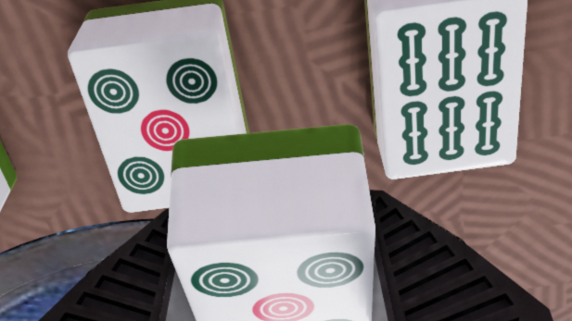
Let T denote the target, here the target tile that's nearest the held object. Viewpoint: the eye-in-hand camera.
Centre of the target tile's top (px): (165, 131)
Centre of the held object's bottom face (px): (277, 206)
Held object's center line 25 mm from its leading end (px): (283, 308)
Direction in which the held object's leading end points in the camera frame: [-0.08, -0.79, 0.61]
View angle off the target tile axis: 32°
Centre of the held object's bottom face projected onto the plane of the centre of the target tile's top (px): (274, 130)
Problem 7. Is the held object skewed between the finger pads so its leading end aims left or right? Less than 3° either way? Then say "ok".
ok
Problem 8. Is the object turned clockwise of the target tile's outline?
Yes.
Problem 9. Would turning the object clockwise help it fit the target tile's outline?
No.
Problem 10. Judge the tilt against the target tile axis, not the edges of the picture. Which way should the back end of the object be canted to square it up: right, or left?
It should be canted left.
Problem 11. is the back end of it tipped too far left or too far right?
right
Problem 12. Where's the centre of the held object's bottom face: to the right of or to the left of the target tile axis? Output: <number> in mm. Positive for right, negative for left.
27.3
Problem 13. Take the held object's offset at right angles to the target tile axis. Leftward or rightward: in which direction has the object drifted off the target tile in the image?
Rightward
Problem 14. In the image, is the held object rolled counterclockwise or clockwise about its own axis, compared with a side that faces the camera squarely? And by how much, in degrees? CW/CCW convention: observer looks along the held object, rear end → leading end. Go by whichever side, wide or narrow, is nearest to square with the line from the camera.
Counterclockwise, 3°
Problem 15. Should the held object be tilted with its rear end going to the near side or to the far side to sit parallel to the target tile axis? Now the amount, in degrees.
Near side, 15°
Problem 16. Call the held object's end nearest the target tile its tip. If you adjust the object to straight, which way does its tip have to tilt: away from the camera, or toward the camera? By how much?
Away from the camera, 15 degrees
